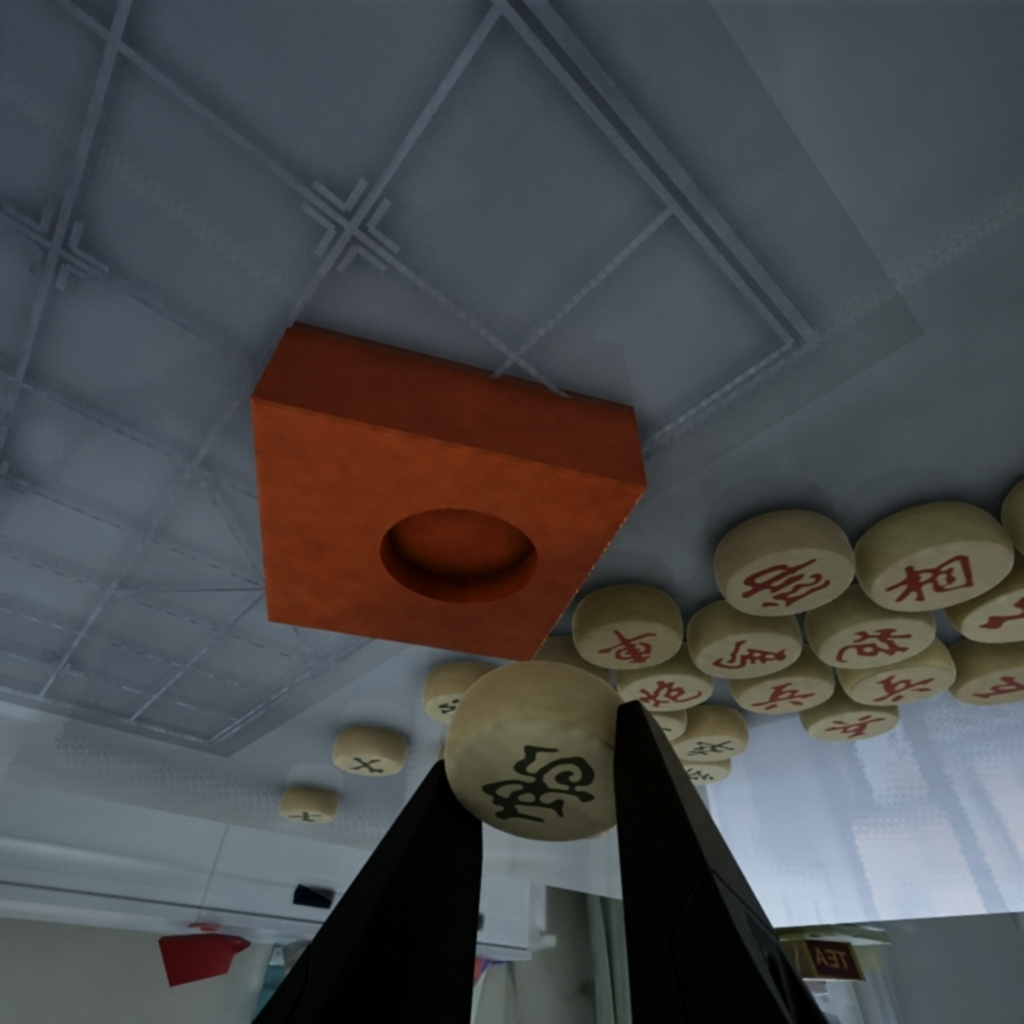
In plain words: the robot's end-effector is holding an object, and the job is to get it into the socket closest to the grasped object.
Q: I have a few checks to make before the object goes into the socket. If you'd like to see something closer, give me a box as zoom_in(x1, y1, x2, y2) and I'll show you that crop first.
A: zoom_in(350, 270, 970, 890)
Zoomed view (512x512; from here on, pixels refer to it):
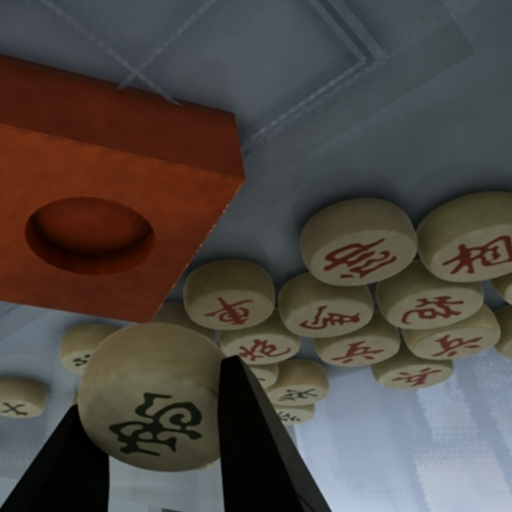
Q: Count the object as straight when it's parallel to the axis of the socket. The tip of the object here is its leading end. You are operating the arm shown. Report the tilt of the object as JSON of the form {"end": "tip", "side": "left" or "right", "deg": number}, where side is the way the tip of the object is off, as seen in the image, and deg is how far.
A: {"end": "tip", "side": "right", "deg": 6.8}
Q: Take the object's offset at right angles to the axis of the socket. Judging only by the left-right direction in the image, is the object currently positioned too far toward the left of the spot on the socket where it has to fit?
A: No
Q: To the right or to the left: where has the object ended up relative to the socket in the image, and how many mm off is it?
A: To the right, 20.4 mm
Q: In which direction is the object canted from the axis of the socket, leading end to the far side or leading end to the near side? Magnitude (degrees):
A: far side, 19.2°
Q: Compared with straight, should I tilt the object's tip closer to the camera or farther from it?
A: Closer to the camera.
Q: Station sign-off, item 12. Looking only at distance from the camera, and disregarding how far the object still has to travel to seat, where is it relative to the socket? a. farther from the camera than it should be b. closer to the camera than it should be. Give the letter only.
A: a
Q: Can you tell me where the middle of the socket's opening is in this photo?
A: x=90, y=240
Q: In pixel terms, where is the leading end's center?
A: x=161, y=375
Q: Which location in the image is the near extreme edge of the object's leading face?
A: x=171, y=321
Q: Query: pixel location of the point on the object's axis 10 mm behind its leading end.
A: x=158, y=411
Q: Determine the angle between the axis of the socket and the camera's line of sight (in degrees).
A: 53.9°
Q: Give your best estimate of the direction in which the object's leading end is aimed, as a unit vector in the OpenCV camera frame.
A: [0.13, -0.48, 0.87]
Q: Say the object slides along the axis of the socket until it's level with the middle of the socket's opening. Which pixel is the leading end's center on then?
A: x=160, y=248
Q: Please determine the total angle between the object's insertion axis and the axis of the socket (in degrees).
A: 20.3°
